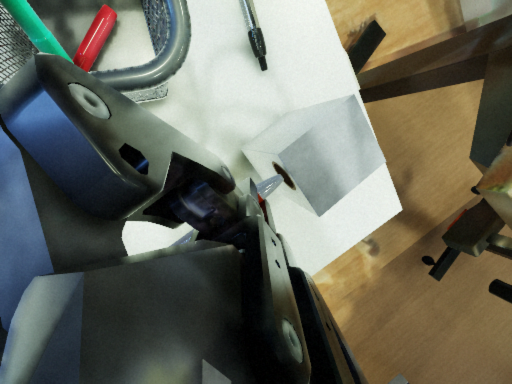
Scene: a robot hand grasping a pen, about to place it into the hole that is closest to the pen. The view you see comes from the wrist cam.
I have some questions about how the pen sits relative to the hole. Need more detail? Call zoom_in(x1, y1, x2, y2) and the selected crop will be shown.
zoom_in(220, 150, 320, 250)
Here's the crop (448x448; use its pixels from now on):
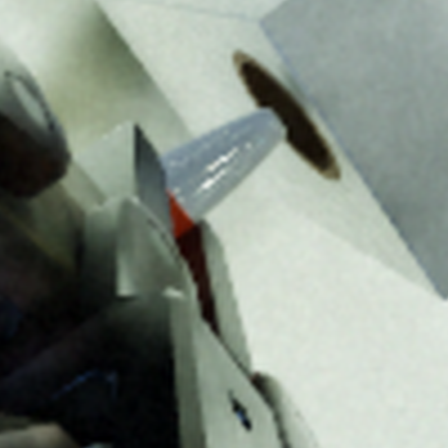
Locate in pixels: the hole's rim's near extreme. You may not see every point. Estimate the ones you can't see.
(297, 106)
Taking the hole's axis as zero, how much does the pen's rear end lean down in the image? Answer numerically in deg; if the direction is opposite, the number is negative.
-3.8
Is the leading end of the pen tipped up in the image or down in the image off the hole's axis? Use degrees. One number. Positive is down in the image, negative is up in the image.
3.8
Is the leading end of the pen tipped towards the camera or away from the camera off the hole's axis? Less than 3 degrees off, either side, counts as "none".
Towards
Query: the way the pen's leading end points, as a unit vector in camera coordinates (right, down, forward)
[0.81, -0.57, -0.11]
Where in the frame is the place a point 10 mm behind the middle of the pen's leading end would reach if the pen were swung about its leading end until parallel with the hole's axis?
(216, 169)
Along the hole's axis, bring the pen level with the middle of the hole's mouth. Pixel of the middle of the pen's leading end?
(284, 114)
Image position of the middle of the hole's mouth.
(285, 116)
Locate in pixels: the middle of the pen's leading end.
(278, 119)
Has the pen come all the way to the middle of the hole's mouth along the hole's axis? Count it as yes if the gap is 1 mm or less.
Yes
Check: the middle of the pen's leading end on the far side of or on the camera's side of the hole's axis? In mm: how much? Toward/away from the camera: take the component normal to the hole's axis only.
Can't tell exactly from this view: somewhere between 4.0 mm to the camera's side and 7.0 mm to the far side. A closer look or another angle would help.
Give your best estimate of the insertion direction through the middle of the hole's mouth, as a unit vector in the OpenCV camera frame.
[0.78, -0.62, 0.09]
